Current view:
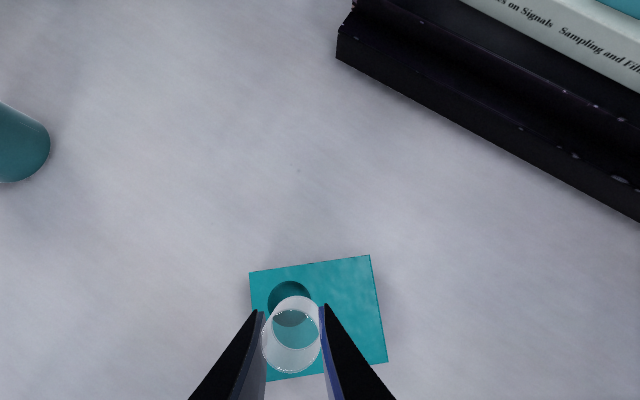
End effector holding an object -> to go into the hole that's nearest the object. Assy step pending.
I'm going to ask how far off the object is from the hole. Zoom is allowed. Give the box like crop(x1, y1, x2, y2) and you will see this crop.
crop(240, 240, 350, 350)
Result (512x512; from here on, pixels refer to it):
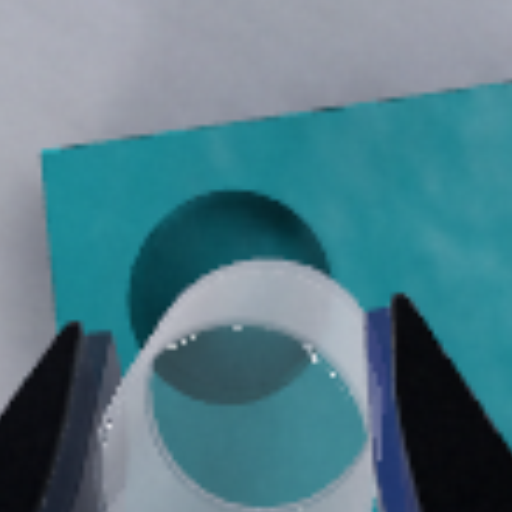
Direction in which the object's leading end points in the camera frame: [0.00, 0.17, 0.99]
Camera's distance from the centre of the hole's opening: 16.0 cm
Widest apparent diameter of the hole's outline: 216 px
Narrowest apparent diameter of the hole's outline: 203 px
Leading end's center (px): (264, 385)
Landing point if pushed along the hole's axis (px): (282, 334)
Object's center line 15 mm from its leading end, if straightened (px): (252, 420)
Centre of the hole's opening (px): (230, 295)
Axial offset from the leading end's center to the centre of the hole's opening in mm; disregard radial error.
Unclear when looking along the axis: roughly 21 to 38 mm. A side view would help.
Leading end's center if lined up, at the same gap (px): (200, 336)
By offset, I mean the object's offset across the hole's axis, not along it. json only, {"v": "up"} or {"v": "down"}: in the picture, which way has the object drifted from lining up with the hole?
{"v": "down"}
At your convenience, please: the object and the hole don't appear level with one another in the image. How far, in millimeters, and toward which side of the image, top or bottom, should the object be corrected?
Toward the top, 3.9 mm
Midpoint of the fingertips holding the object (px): (248, 363)
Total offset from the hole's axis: 6.8 mm
